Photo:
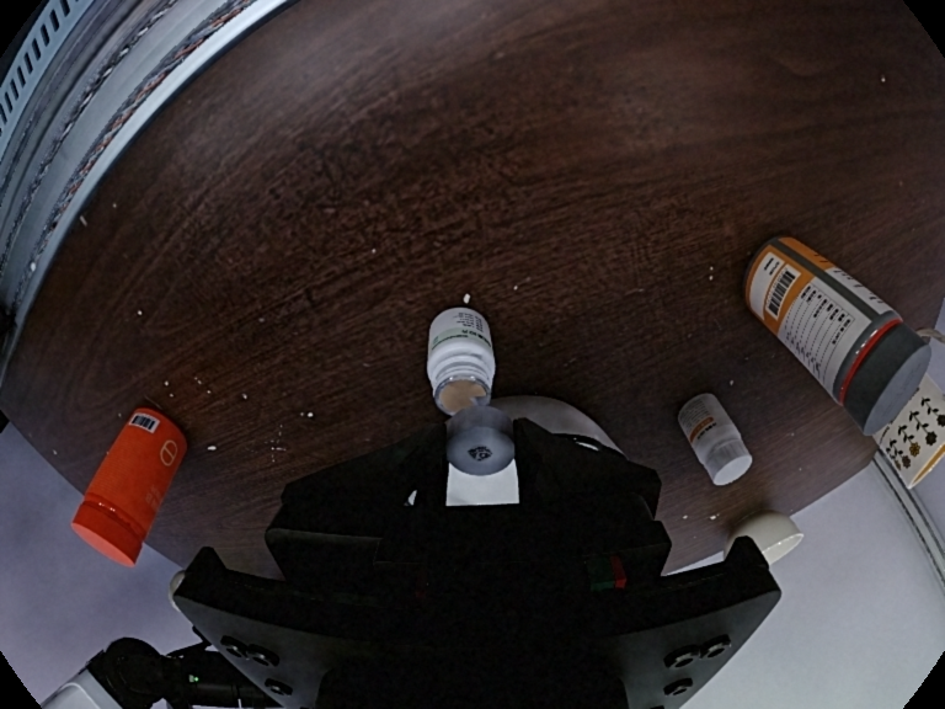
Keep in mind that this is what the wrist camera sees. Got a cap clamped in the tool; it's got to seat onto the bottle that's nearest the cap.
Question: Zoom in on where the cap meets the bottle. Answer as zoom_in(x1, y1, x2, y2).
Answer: zoom_in(410, 330, 560, 480)
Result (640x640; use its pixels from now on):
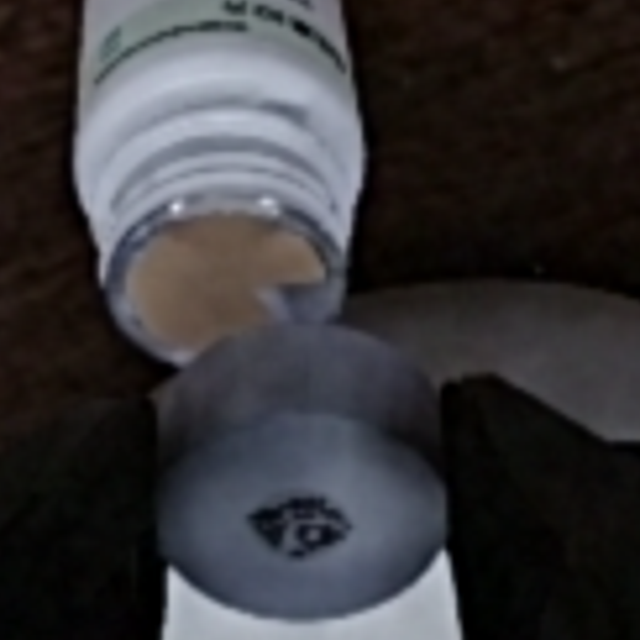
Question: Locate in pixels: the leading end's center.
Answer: (301, 433)
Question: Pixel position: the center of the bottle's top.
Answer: (226, 290)
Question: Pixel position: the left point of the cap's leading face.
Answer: (157, 437)
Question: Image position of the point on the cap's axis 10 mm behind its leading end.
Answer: (300, 511)
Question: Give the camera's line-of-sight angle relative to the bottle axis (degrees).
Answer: 43
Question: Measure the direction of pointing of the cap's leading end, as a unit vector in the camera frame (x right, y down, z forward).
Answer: [0.02, -0.50, 0.87]
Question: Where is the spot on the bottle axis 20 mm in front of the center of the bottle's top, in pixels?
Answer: (234, 452)
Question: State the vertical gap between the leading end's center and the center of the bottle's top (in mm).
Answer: 13.2
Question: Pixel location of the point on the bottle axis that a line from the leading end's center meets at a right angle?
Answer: (231, 394)
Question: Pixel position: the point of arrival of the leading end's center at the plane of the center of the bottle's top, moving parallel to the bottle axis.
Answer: (291, 330)
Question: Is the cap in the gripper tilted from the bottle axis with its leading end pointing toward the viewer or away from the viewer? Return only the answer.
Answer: away
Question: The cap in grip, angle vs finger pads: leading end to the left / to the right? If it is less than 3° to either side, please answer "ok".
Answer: ok
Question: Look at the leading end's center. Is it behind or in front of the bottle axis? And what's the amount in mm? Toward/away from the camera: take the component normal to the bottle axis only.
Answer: 5.8 mm behind
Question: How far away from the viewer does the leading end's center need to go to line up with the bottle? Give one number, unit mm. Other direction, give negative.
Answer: -5.8
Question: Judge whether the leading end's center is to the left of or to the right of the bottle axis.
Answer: right
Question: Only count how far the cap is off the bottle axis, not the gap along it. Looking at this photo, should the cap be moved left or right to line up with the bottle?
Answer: It should be moved left.
